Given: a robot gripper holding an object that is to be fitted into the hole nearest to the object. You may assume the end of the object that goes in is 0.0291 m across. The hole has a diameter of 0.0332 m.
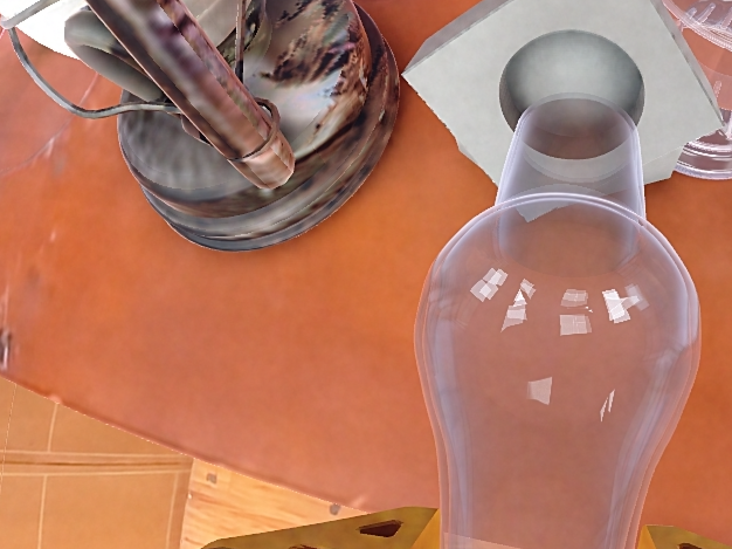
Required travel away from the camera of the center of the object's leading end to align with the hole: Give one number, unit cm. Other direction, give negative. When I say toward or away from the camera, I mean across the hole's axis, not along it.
-0.67
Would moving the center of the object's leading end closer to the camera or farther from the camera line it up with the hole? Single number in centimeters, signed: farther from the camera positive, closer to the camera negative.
-0.67
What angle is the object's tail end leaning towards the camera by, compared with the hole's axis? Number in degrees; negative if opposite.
-14
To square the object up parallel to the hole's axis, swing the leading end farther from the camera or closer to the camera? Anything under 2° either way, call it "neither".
Farther
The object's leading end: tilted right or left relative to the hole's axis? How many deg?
0°
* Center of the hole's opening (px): [571, 98]
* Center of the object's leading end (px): [576, 140]
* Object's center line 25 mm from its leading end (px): [569, 227]
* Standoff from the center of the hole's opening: 0.74 cm
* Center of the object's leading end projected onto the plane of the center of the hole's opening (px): [578, 124]
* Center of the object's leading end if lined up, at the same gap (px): [570, 112]
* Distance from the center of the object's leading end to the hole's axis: 0.70 cm
